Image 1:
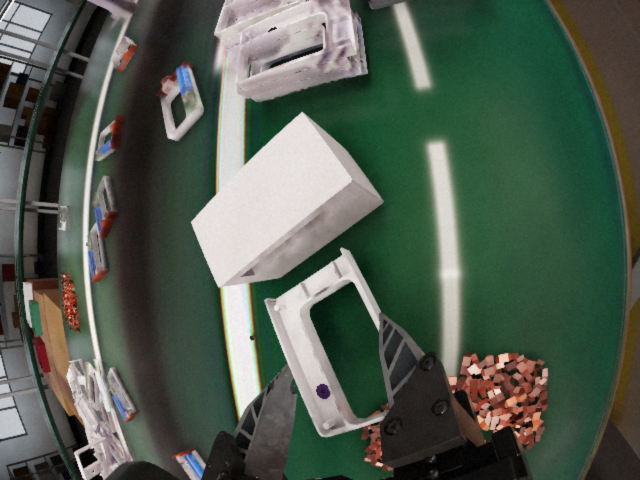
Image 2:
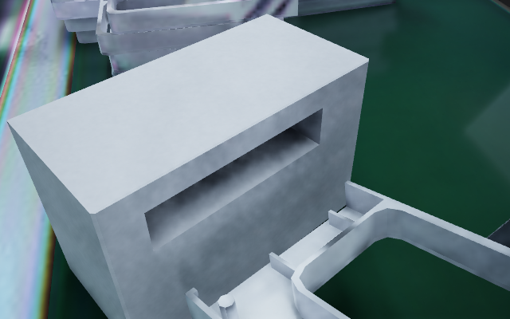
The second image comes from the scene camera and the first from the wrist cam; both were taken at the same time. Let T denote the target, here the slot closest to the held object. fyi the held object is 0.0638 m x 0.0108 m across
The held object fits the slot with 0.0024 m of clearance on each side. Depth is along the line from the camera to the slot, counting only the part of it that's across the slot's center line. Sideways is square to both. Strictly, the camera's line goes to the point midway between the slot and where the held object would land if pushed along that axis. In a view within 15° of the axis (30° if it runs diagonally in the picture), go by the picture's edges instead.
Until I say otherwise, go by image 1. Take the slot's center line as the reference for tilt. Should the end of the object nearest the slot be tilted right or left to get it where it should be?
left
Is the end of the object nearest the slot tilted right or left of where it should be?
right
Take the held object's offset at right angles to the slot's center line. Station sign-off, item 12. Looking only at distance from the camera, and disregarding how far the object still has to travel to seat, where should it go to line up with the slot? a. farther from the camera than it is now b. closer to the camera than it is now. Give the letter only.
b
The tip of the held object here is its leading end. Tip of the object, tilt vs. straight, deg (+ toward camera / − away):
-11°
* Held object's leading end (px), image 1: (304, 277)
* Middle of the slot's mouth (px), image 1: (284, 247)
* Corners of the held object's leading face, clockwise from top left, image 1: (263, 300), (341, 247), (349, 251), (274, 300)
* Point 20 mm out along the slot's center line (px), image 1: (301, 276)
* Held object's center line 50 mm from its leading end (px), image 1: (337, 351)
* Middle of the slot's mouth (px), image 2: (245, 173)
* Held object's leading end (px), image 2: (278, 244)
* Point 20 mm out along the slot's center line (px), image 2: (292, 208)
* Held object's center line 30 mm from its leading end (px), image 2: (360, 295)
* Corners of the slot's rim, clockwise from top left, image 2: (144, 213), (322, 107), (319, 144), (153, 251)
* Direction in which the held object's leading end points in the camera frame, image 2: [-0.65, -0.30, 0.70]
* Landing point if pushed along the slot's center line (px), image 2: (235, 209)
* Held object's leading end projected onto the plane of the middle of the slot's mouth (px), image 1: (290, 251)
